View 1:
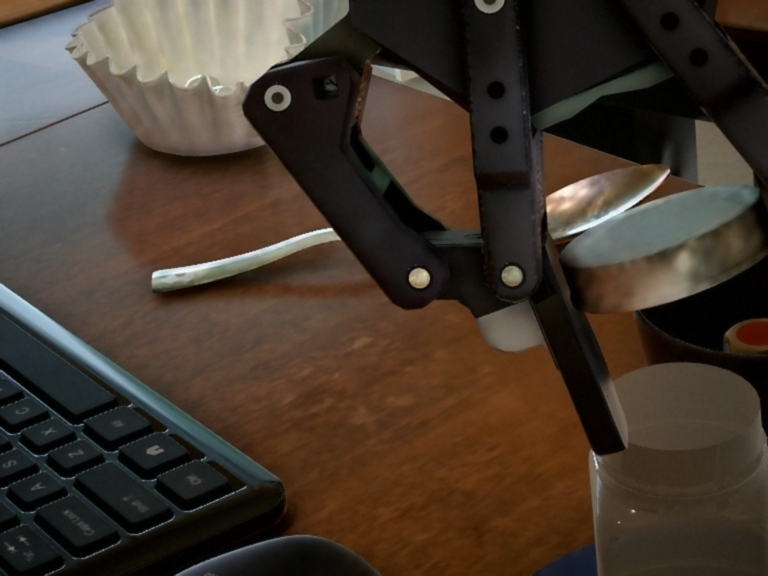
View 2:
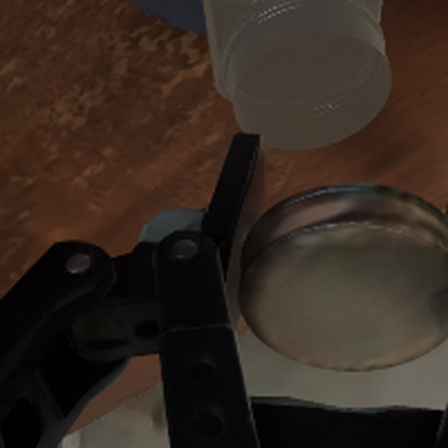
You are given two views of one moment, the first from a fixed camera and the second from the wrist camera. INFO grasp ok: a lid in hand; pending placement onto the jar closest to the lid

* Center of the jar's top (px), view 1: (677, 403)
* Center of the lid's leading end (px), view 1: (674, 269)
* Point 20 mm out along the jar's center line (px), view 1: (673, 327)
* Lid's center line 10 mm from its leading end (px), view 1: (659, 226)
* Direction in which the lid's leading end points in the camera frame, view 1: [0.36, 0.91, 0.22]
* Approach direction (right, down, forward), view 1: [0.13, 0.87, 0.48]
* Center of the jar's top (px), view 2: (313, 97)
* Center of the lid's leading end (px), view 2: (353, 267)
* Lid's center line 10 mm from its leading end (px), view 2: (353, 305)
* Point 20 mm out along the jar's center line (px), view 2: (333, 166)
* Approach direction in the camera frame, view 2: [-0.24, -0.78, 0.57]
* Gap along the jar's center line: 39 mm
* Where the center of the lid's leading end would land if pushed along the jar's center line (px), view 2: (313, 123)
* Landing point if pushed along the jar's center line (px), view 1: (682, 425)
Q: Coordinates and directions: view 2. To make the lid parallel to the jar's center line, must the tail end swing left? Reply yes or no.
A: No
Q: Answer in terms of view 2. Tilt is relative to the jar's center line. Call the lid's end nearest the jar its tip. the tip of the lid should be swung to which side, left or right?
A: left
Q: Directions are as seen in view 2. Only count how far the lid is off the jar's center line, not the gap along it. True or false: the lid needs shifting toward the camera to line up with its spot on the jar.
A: True
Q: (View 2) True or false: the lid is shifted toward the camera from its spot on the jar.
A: False
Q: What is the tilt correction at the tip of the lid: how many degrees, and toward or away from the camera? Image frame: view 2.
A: 16° toward the camera
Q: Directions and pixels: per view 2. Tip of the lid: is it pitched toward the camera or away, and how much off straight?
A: Away, 16°
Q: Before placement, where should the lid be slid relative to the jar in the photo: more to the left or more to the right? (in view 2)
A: It should be slid more to the right.
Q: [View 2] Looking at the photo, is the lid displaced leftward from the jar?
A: Yes
